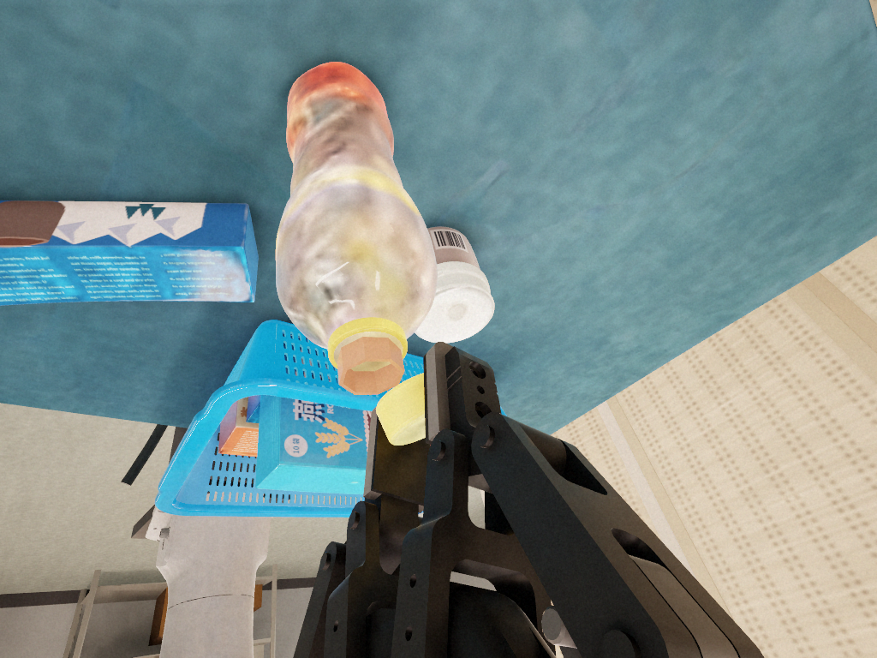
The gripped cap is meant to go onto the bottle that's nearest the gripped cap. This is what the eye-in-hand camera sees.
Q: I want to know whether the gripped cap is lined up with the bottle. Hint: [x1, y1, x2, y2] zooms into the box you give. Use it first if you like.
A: [280, 270, 520, 510]
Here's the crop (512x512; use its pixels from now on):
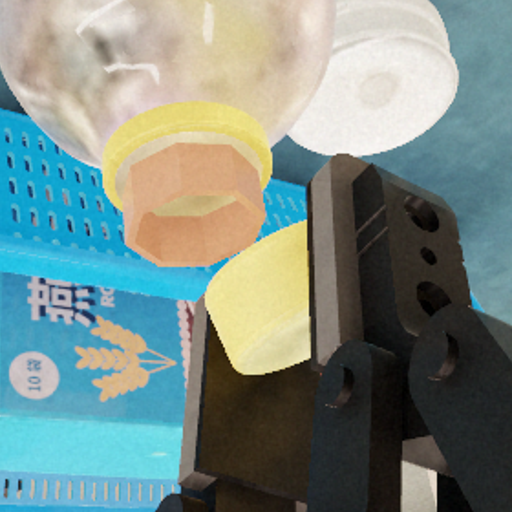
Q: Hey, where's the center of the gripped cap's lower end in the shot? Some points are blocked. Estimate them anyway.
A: [284, 259]
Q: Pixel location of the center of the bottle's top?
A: [196, 229]
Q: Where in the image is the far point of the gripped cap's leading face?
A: [281, 289]
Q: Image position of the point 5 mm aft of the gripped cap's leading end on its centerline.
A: [297, 285]
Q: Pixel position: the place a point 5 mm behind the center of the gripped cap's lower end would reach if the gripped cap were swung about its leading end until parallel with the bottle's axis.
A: [289, 285]
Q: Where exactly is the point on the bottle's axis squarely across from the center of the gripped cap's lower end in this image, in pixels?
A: [202, 275]
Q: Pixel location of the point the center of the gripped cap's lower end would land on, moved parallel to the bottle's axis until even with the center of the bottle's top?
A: [275, 214]
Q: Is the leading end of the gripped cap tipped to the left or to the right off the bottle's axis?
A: Left
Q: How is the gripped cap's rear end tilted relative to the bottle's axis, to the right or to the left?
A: Right
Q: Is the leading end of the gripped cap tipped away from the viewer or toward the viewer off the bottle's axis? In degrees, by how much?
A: Toward, 11 degrees
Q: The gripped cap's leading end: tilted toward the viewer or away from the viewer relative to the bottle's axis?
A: Toward
